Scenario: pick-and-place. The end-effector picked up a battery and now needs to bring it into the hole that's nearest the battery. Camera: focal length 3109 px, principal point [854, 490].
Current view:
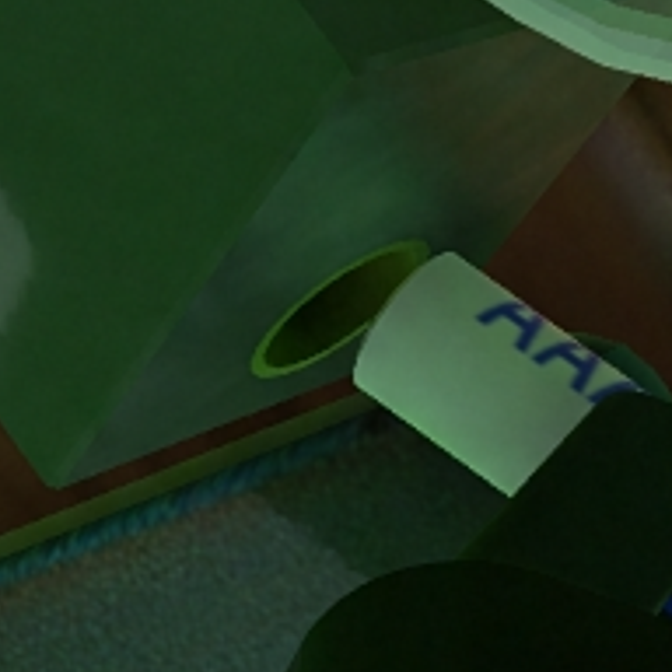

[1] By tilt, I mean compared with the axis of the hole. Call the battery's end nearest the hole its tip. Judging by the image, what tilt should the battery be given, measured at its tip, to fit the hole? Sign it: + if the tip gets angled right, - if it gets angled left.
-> 16°
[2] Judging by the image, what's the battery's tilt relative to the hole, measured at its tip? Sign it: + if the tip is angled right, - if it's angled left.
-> -16°
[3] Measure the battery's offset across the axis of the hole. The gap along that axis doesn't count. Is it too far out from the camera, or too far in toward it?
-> Too far out from the camera, 1.7 mm.
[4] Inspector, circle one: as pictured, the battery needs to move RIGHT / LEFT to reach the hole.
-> Left
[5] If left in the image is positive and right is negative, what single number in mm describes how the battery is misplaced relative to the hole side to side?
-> -2.7 mm
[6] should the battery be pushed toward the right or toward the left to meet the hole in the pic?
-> toward the left
